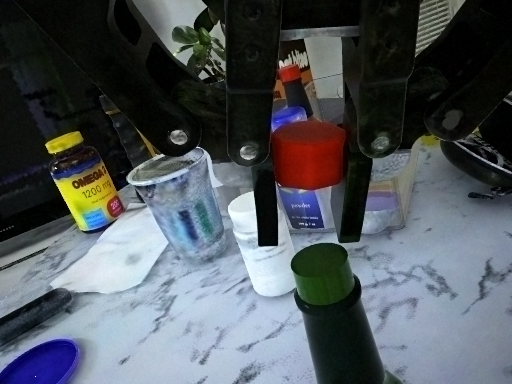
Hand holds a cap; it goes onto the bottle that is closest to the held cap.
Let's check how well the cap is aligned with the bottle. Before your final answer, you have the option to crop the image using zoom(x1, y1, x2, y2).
zoom(170, 110, 380, 320)
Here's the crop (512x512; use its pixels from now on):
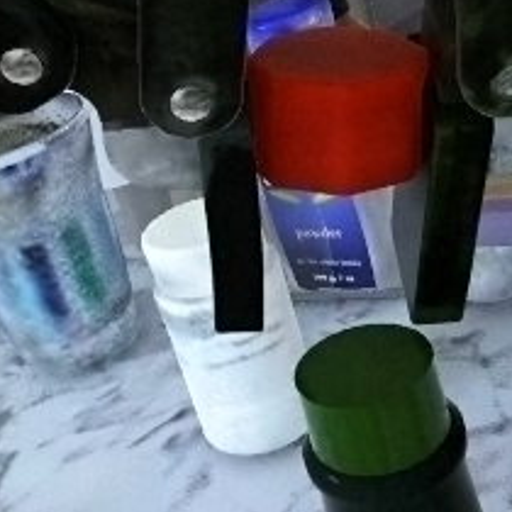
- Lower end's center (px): (335, 155)
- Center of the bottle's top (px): (362, 363)
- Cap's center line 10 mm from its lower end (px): (335, 85)
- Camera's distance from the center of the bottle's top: 15.2 cm
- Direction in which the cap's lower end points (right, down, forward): [0.06, 0.89, 0.45]
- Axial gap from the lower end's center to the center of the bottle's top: 29.8 mm
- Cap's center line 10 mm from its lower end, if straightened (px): (317, 87)
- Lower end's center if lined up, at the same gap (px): (310, 176)
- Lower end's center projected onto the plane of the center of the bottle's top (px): (384, 339)
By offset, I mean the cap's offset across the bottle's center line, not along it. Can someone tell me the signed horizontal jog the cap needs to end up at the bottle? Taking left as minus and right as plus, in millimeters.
-4.0 mm
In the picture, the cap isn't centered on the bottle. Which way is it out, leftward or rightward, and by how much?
Rightward, 4.0 mm
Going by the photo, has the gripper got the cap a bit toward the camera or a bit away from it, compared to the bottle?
A bit away from the camera, 4.7 mm.
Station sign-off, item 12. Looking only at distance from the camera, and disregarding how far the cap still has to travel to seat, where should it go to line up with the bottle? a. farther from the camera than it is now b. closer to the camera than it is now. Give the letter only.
b
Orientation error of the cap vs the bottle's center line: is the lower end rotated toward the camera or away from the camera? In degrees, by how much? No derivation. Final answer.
Away, 3.2 degrees
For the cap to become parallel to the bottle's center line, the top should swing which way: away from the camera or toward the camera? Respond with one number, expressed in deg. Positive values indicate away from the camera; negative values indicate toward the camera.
3.2
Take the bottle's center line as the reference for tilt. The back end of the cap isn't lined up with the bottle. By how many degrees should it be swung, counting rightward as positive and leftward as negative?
-13.2°
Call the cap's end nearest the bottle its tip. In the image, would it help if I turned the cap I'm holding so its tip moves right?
Yes
